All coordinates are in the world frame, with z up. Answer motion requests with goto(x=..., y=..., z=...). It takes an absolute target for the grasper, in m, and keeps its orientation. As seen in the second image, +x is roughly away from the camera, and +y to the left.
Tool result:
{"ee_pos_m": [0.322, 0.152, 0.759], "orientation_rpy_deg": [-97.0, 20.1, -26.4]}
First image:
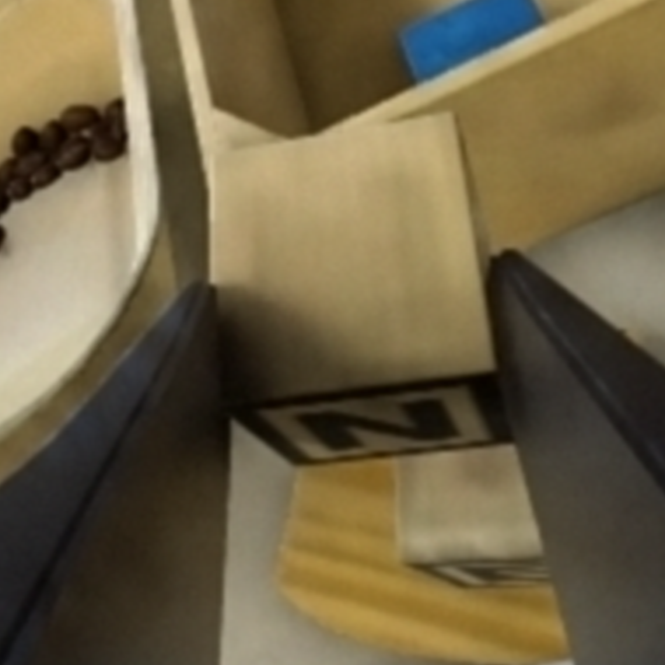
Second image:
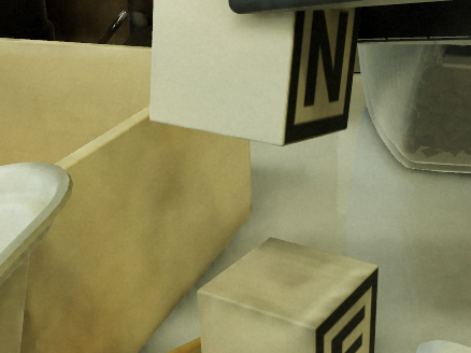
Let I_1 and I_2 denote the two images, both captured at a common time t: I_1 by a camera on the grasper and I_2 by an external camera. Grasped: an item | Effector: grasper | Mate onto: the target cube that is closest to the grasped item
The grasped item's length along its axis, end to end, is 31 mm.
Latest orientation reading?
[-97.0, 20.1, -26.4]
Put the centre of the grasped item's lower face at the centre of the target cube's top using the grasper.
goto(x=0.319, y=0.145, z=0.726)
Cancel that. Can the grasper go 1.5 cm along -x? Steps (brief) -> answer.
Now at [0.322, 0.152, 0.759]
Move by [-0.015, 0.000, 0.000]
x: 0.322 - 0.015 = 0.307
y: 0.152 + 0.000 = 0.152
z: 0.759 + 0.000 = 0.759
So: goto(x=0.307, y=0.152, z=0.759)
